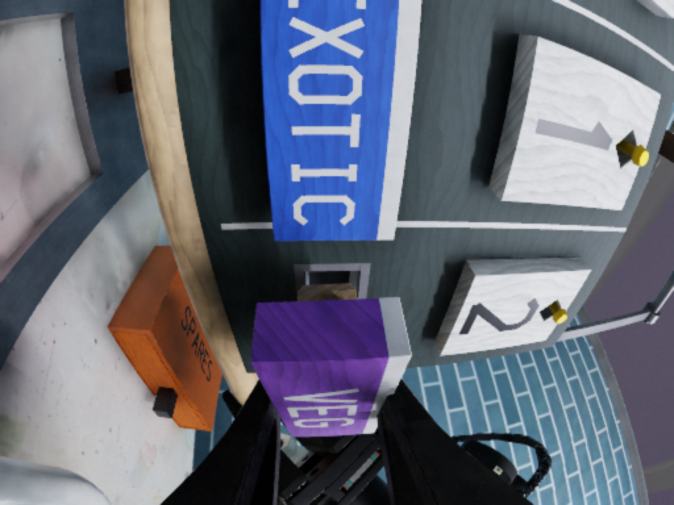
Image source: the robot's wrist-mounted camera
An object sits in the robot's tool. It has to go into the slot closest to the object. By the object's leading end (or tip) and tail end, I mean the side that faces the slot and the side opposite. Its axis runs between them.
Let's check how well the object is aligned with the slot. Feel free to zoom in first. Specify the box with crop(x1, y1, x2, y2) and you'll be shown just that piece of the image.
crop(170, 110, 500, 440)
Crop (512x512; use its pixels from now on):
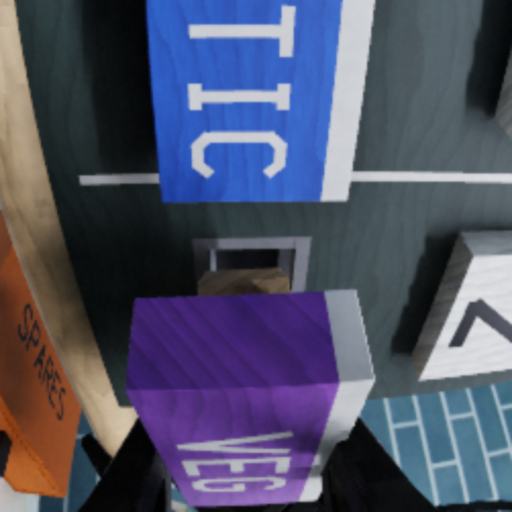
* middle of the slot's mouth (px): [250, 308]
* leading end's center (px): [244, 318]
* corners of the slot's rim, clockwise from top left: [209, 251], [294, 249], [283, 354], [215, 355]

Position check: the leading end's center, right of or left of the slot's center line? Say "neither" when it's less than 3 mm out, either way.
neither

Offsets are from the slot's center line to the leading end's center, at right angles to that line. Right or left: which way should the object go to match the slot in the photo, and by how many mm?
Right, 2 mm
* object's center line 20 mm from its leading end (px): [248, 396]

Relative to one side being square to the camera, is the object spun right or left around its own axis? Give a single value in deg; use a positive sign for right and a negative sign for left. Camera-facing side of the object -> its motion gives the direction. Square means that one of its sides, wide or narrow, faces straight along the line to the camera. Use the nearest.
+0.5

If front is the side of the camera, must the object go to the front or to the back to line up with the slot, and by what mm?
To the back, 11 mm.

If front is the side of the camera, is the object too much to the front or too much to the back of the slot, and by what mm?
Too much to the front, 11 mm.
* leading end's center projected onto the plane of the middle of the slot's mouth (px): [242, 280]
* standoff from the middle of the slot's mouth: 13 mm

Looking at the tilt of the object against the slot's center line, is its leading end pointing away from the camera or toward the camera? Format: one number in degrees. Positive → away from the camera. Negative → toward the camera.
-6.9

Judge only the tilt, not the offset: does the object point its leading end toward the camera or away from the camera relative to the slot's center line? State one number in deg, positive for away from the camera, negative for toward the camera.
-6.9

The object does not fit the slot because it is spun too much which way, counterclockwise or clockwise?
counterclockwise
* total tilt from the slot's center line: 6.9°
